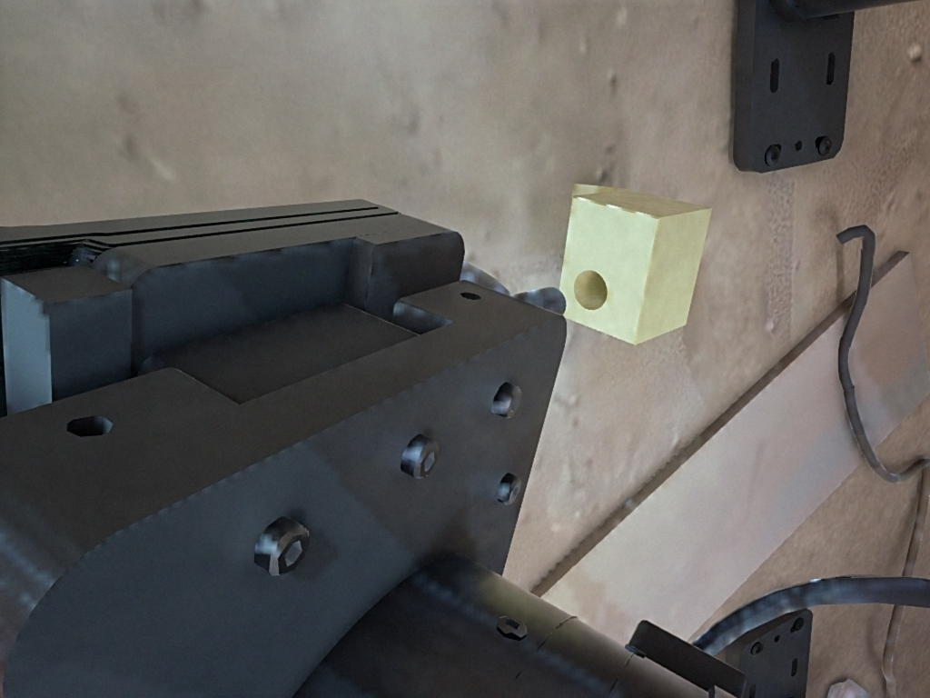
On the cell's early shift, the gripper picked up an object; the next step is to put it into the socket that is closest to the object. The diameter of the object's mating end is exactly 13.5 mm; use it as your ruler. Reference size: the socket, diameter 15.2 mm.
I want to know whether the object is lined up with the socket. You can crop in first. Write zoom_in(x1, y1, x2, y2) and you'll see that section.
zoom_in(530, 250, 630, 350)
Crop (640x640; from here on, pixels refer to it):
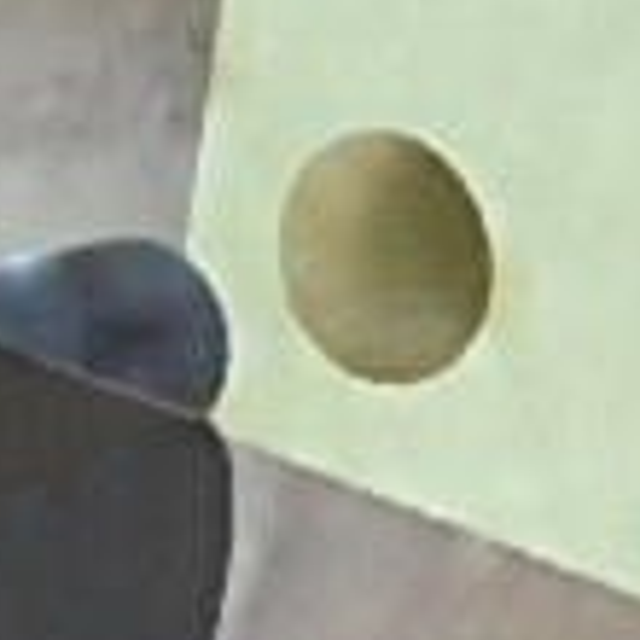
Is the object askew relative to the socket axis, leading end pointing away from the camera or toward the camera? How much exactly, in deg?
9 degrees away
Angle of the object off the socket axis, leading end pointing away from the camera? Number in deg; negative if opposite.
9
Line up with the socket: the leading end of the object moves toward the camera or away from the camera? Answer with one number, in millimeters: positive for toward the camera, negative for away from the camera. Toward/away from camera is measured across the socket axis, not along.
0.3
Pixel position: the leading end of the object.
(142, 339)
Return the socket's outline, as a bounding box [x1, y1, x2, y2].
[277, 129, 493, 387]
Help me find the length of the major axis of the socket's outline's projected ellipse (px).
261
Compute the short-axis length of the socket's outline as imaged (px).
212
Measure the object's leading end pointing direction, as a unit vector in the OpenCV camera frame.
[0.59, -0.22, 0.78]
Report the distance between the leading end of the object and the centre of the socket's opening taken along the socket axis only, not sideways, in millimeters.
22.4
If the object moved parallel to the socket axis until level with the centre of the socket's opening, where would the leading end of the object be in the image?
(382, 271)
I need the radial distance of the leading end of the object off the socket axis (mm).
0.8
